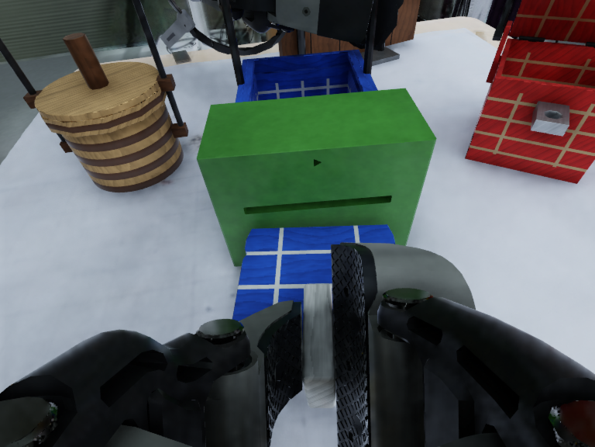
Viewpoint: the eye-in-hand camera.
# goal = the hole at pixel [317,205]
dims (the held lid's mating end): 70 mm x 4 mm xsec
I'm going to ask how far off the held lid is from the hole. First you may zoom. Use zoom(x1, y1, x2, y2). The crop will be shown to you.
zoom(140, 117, 470, 447)
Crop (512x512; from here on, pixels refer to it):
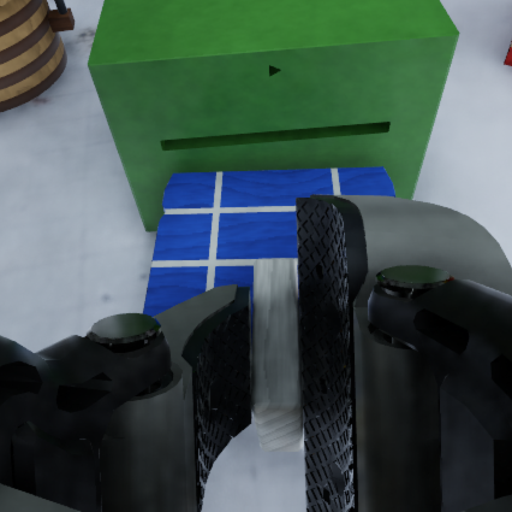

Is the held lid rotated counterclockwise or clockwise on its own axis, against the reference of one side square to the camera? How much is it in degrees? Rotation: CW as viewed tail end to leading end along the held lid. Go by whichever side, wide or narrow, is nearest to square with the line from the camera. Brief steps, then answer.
Across its leading end, its midline runs from (172, 176) to (384, 170)
Square to the camera, that would run from (172, 175) to (383, 171)
So it's rolled about 1° counterclockwise
=> 1 degree counterclockwise

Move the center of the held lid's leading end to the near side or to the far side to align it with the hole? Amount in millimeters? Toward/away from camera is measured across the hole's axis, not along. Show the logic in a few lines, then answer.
Leading end at (276, 173), hole at (275, 136)
Gap along the axis ≈ 5.0 mm
Pushed straight in, it lands at (275, 161)
Its miss has a component of 25.3 px to the far side
Scale that way ≈ 2.21 px/mm
Offset = 25.3 / 2.21 = 11.4 mm
=> 11.4 mm to the near side

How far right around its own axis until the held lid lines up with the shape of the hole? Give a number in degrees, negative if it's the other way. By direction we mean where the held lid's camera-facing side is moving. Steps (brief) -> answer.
Across its leading end, its midline runs from (172, 176) to (384, 170)
Matched to the hole, that would run from (172, 175) to (383, 171)
So it's rolled about 1° left
=> 1
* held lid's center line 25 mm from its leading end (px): (277, 238)
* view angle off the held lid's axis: 48 degrees
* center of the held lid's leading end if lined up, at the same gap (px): (276, 147)
